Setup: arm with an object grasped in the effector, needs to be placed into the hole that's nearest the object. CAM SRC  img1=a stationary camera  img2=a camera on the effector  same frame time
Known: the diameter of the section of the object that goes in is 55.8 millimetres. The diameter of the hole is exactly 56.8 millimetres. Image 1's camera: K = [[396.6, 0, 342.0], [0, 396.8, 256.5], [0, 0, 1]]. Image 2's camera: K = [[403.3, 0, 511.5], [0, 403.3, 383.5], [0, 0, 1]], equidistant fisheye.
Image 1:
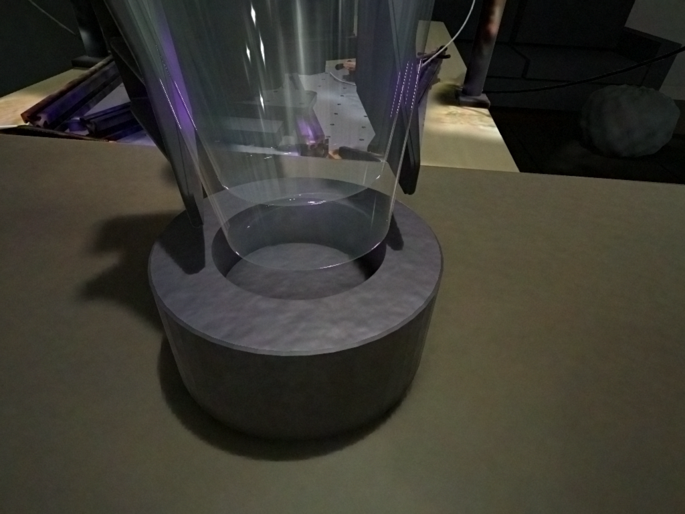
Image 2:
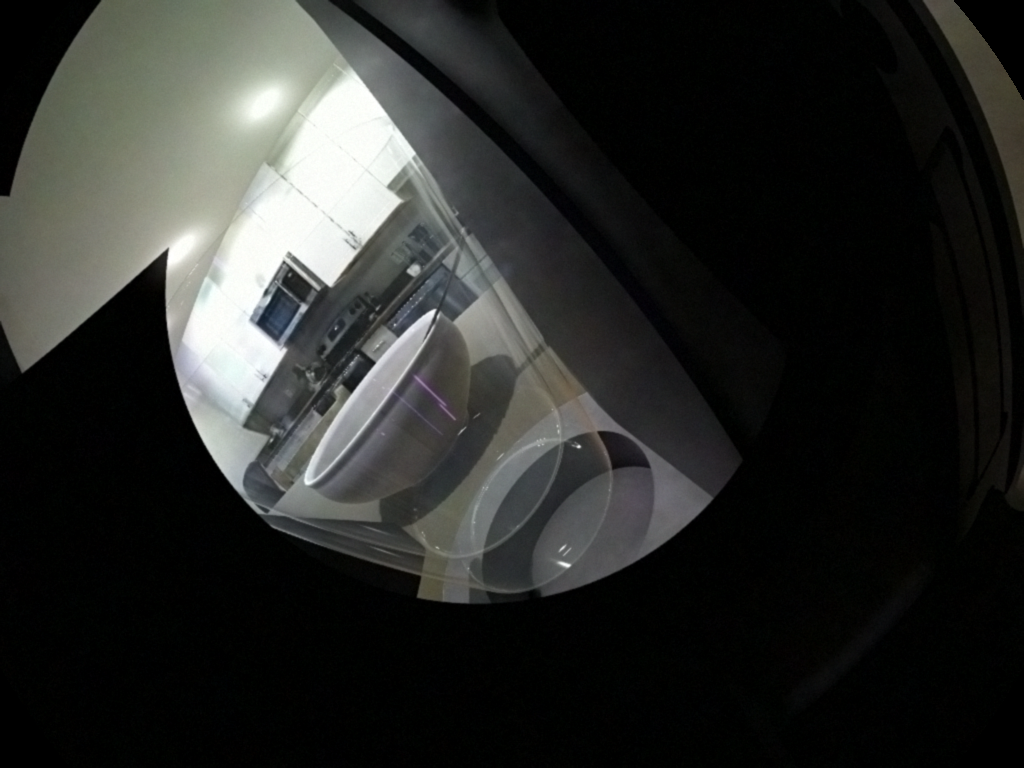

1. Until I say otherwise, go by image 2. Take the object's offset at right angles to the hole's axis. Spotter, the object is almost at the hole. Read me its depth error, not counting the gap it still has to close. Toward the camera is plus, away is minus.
-4.9 mm
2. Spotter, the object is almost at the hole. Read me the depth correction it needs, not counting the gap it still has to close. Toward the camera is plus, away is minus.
+4.9 mm
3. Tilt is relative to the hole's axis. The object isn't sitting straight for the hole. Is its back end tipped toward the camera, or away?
Toward
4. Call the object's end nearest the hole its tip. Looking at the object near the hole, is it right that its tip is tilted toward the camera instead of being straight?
No
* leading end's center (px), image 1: (309, 228)
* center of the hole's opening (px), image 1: (300, 240)
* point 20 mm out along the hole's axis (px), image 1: (299, 185)
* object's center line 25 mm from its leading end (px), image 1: (301, 149)
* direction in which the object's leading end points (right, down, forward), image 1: [0.05, 0.85, 0.52]
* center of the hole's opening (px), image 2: (557, 520)
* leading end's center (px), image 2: (529, 503)
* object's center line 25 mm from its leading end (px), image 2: (463, 454)
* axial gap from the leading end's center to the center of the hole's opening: 7.1 mm
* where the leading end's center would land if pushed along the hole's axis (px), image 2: (546, 516)
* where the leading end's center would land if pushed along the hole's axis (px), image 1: (309, 247)
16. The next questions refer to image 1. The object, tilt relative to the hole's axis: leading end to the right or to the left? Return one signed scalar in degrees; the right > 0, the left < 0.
+5
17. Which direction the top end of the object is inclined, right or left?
It is inclined to the left.
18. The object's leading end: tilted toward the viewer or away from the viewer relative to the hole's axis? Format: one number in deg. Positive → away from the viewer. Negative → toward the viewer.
-6
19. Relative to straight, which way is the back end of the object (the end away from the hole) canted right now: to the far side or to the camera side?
Far side
